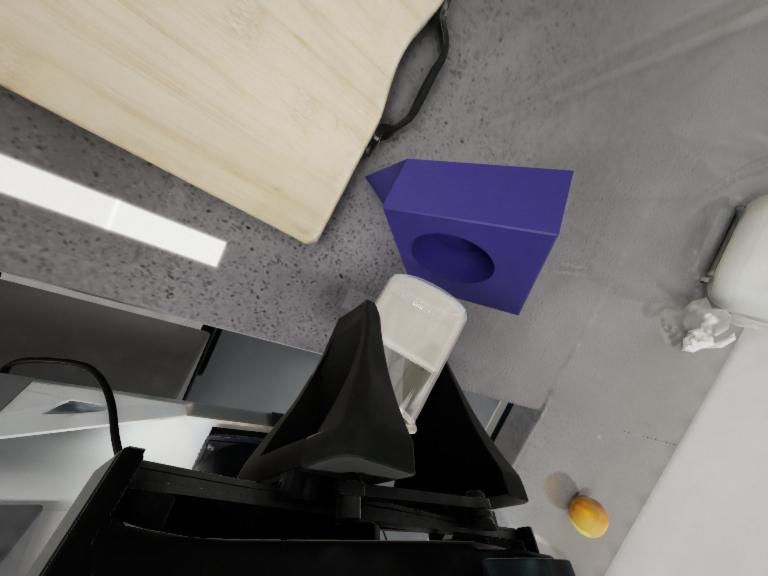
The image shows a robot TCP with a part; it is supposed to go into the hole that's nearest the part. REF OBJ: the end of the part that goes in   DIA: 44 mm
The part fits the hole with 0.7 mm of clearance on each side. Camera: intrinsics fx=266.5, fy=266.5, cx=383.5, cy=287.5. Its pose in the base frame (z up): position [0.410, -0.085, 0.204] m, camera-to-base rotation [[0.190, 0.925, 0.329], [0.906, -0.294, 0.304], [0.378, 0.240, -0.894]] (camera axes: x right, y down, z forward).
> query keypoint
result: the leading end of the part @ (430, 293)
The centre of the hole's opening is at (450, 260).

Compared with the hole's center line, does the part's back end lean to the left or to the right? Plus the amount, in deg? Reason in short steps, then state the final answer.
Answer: Leading end at (430, 293)
30 mm back along its center line: (401, 344)
If it were straight, that would be at (409, 347)
The difference has a component of 7.8 px to the left
At about 2.09 px/mm, that's 7.8 / 2.09 = 3.7 mm
Its back end leans asin(3.7 / 30) = 7° that way, so its leading end points to the right
Answer: 7 degrees left
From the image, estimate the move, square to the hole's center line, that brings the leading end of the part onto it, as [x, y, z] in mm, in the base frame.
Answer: [1.0, 2.1, 2.5]
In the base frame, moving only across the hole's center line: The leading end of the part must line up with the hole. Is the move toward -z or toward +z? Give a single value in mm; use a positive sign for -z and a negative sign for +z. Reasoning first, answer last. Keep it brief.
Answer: Move to the right ≈ 3.3 mm, along [0.45, 0.67, 0.59]
Move further from the camera ≈ -0.7 mm, along [0.66, 0.21, -0.73]
z: 3.3 × 0.59 + -0.7 × -0.73 = 2.5 mm
Answer: -2.5
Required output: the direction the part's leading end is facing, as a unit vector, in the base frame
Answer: [-0.62, 0.76, -0.18]
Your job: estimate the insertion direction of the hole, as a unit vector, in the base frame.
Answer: [-0.61, 0.71, -0.35]
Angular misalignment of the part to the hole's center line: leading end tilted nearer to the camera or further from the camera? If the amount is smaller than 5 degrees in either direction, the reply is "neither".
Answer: nearer
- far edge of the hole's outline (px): (443, 277)
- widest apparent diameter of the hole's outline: 87 px
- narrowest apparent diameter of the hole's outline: 44 px
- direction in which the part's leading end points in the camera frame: [0.50, -0.84, 0.19]
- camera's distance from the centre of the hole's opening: 14.8 cm
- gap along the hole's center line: 21.3 mm
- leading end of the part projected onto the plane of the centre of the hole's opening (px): (444, 259)
